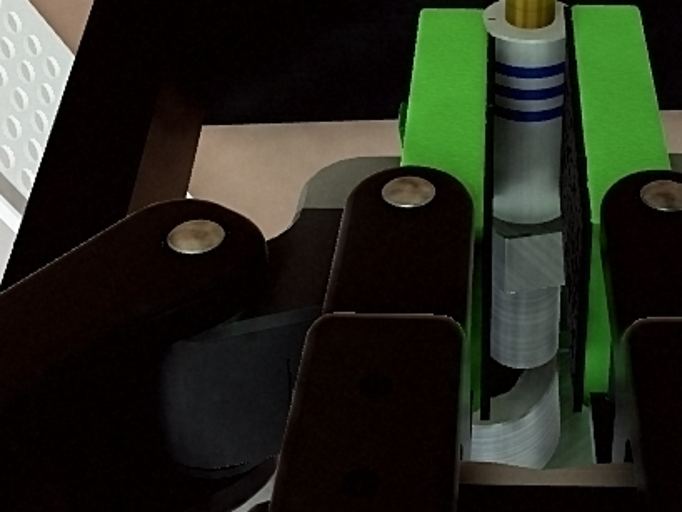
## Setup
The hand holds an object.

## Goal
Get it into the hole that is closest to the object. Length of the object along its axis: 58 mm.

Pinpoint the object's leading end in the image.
(521, 345)

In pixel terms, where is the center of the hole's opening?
(485, 363)

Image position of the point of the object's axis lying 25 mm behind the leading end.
(525, 196)

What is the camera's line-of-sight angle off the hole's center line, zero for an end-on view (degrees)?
34

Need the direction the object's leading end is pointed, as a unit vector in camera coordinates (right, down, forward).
[-0.02, 0.88, 0.48]

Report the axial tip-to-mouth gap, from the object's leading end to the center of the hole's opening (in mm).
4

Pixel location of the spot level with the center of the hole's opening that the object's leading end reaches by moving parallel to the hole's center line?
(523, 363)

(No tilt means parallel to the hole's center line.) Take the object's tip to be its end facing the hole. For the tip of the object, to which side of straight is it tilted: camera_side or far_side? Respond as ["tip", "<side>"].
["tip", "camera_side"]

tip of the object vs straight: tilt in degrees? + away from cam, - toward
-14°

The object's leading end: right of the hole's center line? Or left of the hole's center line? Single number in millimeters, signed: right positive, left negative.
5

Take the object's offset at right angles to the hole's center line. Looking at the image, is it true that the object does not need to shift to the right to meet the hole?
Yes

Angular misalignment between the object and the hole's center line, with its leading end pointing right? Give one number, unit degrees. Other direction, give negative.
-5

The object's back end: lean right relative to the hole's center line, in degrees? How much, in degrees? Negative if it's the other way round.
5

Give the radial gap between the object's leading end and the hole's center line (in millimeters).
5
